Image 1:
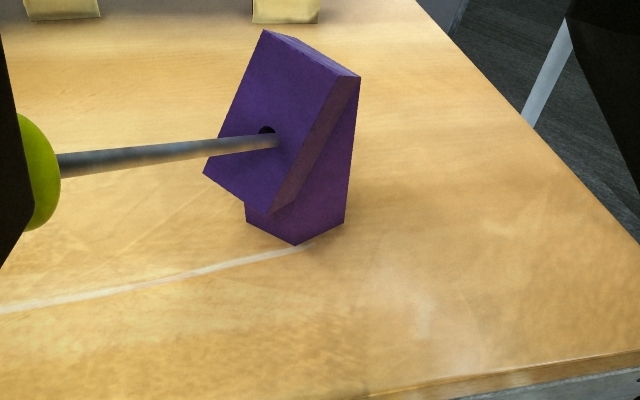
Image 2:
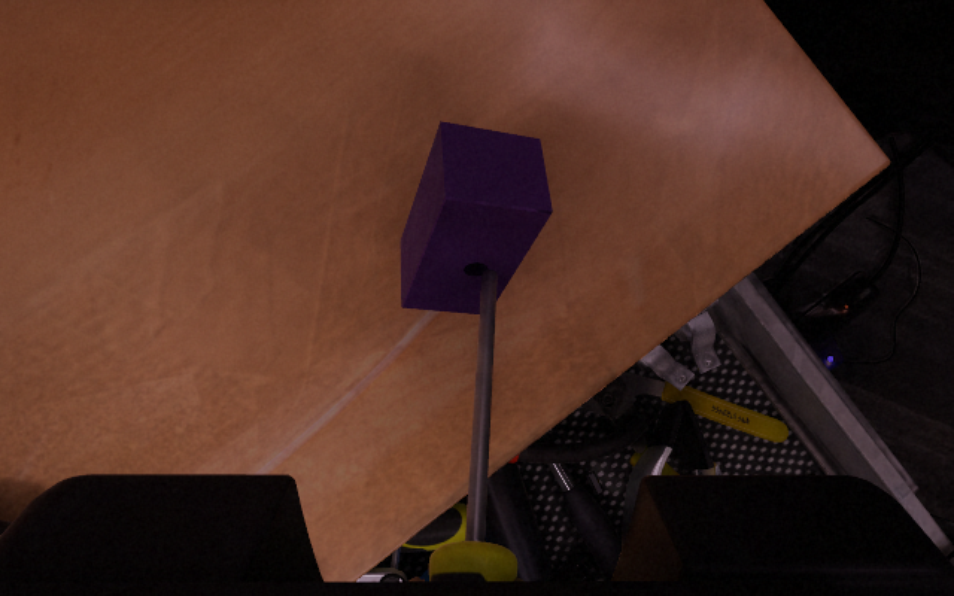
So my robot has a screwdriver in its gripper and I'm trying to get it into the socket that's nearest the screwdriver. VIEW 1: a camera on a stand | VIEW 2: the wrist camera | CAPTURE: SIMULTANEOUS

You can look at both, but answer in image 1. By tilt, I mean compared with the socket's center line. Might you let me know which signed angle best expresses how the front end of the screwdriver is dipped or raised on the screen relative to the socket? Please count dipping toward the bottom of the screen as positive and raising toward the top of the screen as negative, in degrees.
+3.7°
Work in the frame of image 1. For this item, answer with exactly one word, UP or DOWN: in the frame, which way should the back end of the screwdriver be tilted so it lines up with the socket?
DOWN
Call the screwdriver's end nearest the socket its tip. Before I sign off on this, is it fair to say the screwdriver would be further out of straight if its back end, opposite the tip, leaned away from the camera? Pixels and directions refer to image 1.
Yes
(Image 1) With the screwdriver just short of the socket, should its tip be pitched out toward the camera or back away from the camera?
Back away from the camera
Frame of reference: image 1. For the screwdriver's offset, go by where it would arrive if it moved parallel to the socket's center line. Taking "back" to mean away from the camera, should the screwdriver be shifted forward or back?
back
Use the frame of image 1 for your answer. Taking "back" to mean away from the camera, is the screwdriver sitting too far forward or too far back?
too far forward
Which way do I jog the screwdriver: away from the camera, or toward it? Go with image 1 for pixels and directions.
away
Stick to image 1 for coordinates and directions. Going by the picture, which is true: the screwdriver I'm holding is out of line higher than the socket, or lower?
lower
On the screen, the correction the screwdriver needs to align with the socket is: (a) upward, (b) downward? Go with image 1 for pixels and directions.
(a) upward
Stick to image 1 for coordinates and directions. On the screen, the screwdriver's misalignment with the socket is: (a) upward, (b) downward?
(b) downward
